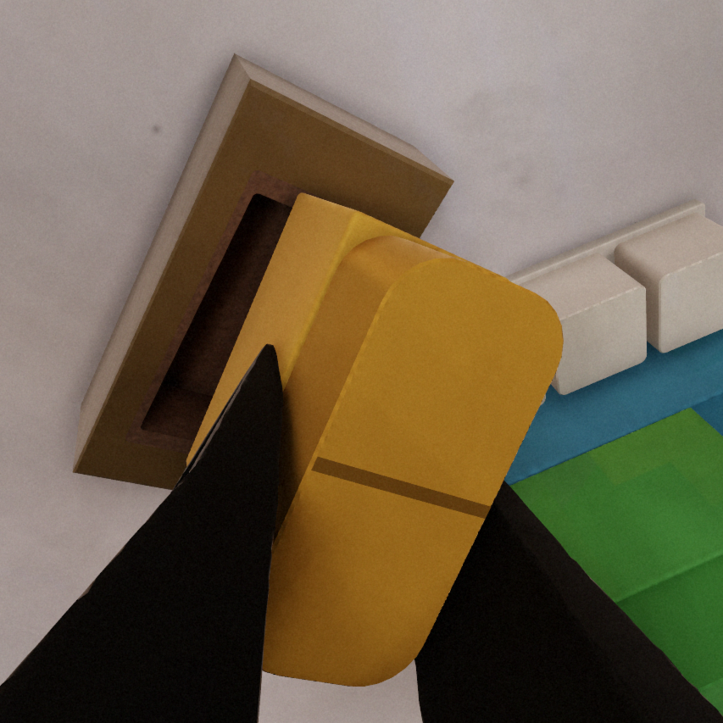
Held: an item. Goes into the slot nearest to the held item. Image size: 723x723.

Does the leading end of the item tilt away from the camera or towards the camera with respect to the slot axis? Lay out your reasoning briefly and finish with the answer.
If it were straight, the item would be seen about 37° from end-on
It's seen about 22° from end-on
Its tail end leans 37 - 22 = 15° towards the camera, so its leading end points away from the camera
Final answer: away
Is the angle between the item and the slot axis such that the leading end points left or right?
left
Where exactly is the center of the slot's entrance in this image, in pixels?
(258, 340)
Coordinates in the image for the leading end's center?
(304, 353)
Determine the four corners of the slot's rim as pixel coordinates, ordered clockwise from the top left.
(254, 191), (384, 245), (260, 455), (139, 429)
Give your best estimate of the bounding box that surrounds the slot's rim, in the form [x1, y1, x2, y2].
[139, 191, 384, 455]
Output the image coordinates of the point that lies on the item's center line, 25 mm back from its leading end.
(336, 396)
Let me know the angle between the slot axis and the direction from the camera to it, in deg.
35
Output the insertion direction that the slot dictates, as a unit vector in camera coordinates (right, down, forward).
[-0.25, -0.50, 0.83]
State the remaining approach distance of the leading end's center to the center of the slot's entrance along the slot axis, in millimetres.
10.8 mm
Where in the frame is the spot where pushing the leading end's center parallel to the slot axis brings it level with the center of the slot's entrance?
(294, 326)
